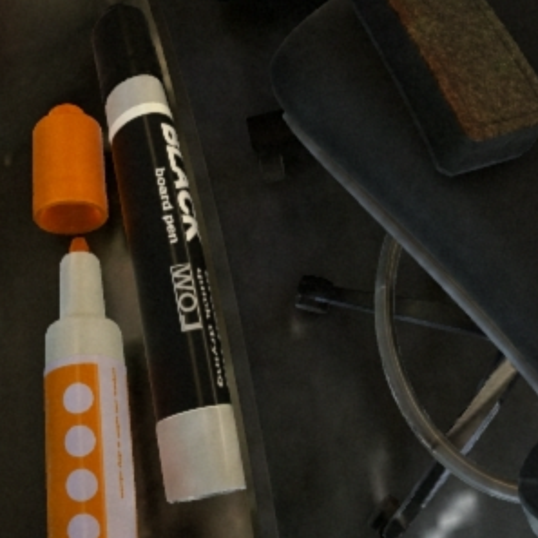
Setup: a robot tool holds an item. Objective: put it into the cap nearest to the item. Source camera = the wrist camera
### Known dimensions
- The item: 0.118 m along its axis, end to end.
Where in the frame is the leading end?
(78, 239)
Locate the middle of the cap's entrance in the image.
(70, 218)
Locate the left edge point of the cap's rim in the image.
(40, 219)
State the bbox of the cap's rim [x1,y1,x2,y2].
[41, 203, 99, 231]
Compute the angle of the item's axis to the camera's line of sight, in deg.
54.1°
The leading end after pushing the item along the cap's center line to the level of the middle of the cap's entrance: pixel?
(78, 227)
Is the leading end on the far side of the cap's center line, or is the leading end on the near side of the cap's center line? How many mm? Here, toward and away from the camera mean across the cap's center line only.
far side, 4.9 mm
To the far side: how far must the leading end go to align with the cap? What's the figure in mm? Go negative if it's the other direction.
-4.9
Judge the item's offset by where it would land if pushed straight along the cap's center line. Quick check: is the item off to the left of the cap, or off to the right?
It's off to the right.
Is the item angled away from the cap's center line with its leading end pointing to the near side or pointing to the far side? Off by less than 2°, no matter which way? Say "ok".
far side
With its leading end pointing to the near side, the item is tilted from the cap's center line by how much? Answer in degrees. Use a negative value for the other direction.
-10.3
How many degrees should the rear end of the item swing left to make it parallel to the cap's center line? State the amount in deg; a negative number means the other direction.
0.0
